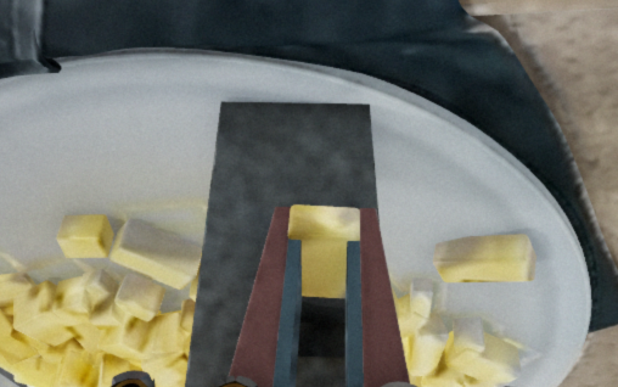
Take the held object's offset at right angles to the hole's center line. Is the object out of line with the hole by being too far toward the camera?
No

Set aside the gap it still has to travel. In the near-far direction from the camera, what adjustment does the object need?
Move it nearer the camera.

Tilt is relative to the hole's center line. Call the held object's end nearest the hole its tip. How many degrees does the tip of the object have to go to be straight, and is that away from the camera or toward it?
14°, away from the camera

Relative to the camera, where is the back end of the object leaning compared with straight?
Away from the camera

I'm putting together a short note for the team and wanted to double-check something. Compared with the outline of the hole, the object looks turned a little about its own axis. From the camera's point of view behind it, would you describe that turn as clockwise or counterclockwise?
Clockwise
